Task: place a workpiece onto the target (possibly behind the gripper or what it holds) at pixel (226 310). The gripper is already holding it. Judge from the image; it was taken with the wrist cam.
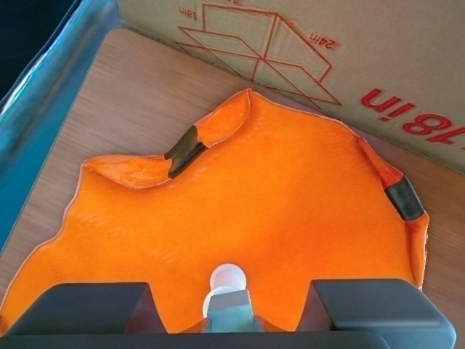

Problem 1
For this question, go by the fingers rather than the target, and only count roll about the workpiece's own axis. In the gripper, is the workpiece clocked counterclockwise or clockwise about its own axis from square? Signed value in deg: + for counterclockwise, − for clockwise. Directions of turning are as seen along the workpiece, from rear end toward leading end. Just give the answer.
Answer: 9
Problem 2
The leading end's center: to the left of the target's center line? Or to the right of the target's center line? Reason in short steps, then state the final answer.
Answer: Leading end at (232, 310), target at (226, 310)
Gap along the axis ≈ 0.5 mm
Pushed straight on, it lands at (232, 310)
Its miss has a component of 6.3 px right
Scale that way ≈ 1.61 px/mm
Offset = 6.3 / 1.61 = 3.9 mm
Final answer: Right
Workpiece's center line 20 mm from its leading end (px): (232, 328)
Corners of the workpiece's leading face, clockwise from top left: (210, 295), (248, 288), (255, 326), (216, 334)
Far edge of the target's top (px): (225, 335)
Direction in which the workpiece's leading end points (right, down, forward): [0.00, 0.09, 1.00]
